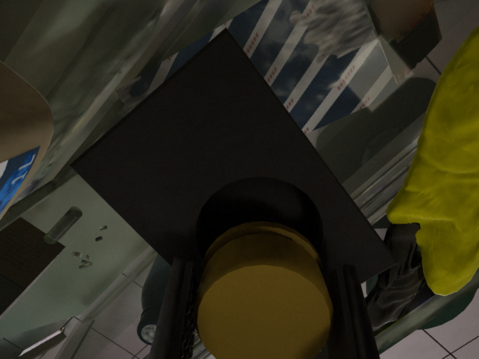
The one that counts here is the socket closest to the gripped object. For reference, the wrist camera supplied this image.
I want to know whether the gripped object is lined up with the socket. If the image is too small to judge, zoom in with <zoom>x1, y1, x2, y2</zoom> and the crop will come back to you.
<zoom>120, 89, 390, 359</zoom>
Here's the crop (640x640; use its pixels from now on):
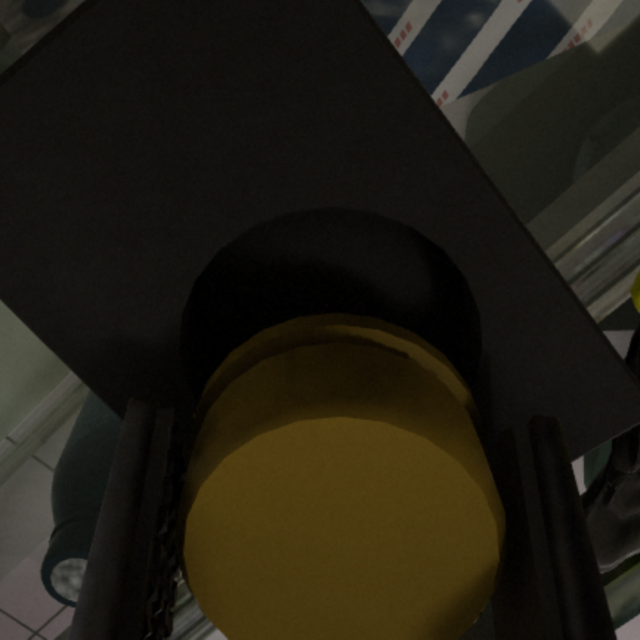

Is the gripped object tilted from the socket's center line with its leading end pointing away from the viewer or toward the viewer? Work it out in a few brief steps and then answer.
If it were straight, the gripped object would be seen about 37° from end-on
It's seen about 33° from end-on
Its rear end leans 37 - 33 = 4° toward the viewer, so its leading end points away from the viewer
Final answer: away

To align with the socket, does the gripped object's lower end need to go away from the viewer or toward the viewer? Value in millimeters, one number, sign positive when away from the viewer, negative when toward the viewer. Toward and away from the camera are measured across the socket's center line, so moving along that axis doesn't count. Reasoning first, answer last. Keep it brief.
Leading end at [335, 446], socket at [329, 348]
Gap along the axis ≈ 5.3 mm
Pushed straight in, it lands at [334, 426]
Its miss has a component of 78.0 px away from the viewer
Scale that way ≈ 5.33 px/mm
Offset = 78.0 / 5.33 = 14.6 mm
Final answer: -14.6
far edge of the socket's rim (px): [337, 472]
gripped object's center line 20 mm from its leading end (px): [339, 531]
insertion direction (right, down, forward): [0.02, -0.35, 0.93]
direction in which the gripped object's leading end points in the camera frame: [0.04, -0.28, 0.96]
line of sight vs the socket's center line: 31°
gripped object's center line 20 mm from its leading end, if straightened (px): [341, 541]
